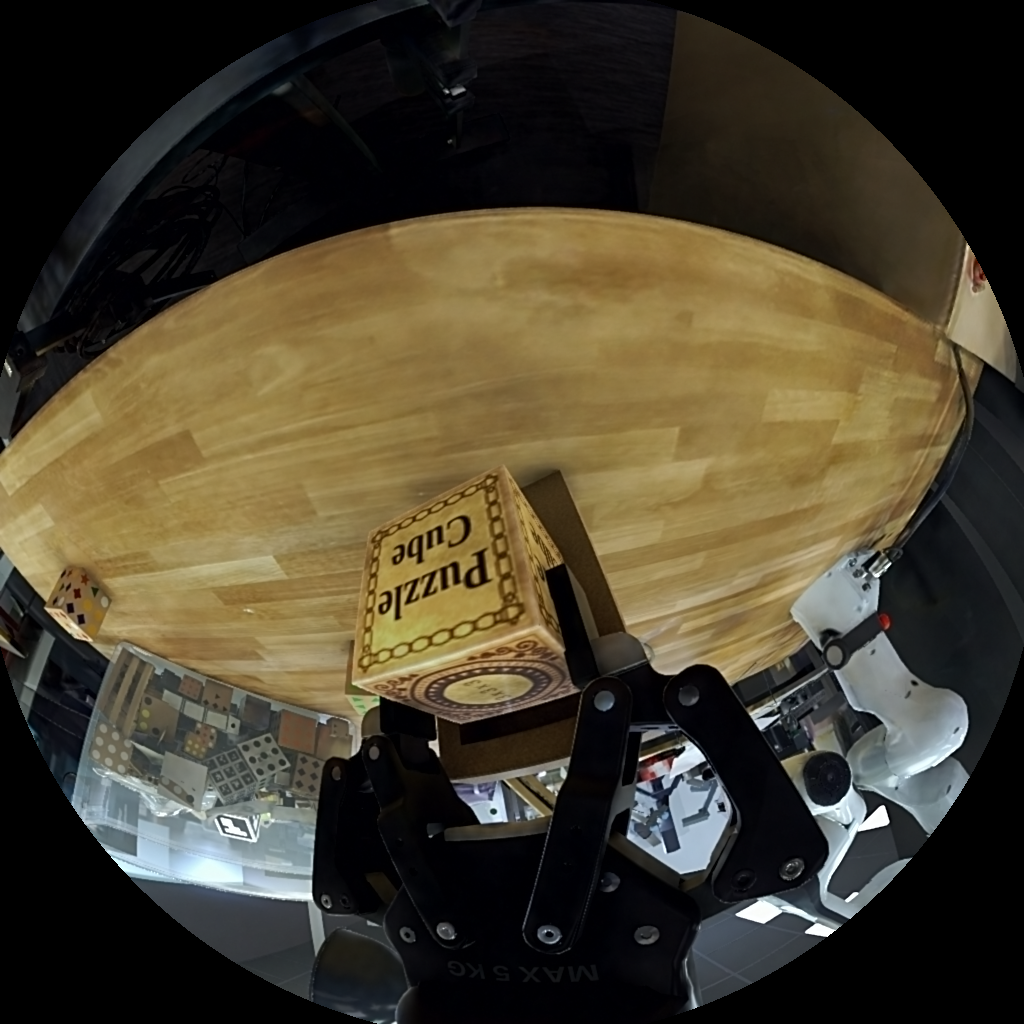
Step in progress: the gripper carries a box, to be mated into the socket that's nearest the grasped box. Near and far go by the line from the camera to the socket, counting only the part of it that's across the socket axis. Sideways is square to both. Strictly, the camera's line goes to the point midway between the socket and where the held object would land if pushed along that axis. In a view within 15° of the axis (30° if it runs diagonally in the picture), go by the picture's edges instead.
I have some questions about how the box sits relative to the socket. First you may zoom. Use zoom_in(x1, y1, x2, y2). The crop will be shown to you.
zoom_in(370, 450, 720, 800)
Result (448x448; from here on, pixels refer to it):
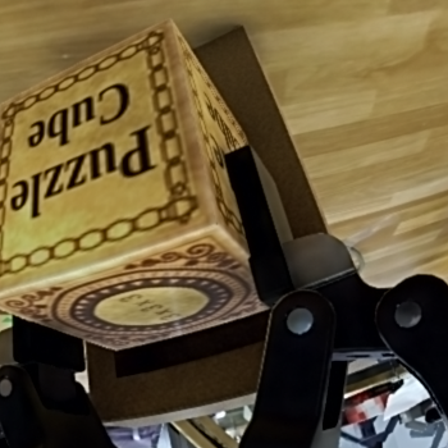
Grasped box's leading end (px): (184, 241)
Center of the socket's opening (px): (183, 270)
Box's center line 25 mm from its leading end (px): (145, 209)
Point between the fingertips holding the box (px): (136, 198)
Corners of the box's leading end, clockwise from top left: (103, 193), (245, 135), (295, 299), (115, 350)
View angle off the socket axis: 32 degrees
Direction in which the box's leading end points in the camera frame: [0.43, 0.61, 0.67]

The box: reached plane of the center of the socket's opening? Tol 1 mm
No
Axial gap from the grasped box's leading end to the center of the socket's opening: 0.0107 m
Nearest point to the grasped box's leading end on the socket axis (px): (168, 260)
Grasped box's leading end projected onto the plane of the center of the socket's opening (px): (198, 252)

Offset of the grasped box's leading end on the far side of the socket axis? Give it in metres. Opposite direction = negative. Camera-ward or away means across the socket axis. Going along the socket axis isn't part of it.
-0.0001

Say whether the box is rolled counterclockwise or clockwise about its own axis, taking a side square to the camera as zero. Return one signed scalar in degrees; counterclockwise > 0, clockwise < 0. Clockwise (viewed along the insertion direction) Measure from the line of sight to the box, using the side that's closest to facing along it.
-36

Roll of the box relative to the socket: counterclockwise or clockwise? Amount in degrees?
Clockwise, 1 degree

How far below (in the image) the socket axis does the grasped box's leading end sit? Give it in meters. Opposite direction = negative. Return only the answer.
-0.0078

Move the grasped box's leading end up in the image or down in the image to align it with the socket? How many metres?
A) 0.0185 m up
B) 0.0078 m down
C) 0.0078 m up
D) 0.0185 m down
B
